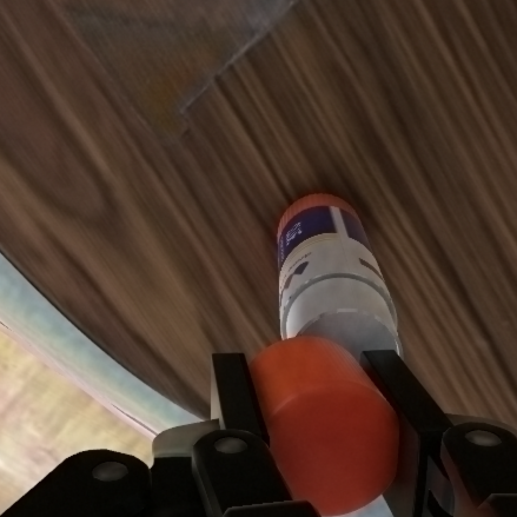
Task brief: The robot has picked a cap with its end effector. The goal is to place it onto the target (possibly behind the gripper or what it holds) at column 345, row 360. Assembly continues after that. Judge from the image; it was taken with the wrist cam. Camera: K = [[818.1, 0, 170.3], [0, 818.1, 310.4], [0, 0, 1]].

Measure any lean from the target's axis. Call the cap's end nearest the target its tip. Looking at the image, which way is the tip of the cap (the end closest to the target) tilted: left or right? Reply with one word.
left

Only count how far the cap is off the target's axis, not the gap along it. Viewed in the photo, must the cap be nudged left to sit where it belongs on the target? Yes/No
No

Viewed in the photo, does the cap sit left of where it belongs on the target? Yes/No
Yes

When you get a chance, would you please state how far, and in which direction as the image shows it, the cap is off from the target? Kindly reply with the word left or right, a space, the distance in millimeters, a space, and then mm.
left 10.0 mm

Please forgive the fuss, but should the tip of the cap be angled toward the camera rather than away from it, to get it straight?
Yes

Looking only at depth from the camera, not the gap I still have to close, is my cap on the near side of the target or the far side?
It's on the far side.

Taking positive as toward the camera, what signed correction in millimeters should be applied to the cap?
+3.5 mm

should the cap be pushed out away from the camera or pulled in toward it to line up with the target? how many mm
pulled in toward the camera, 3.5 mm
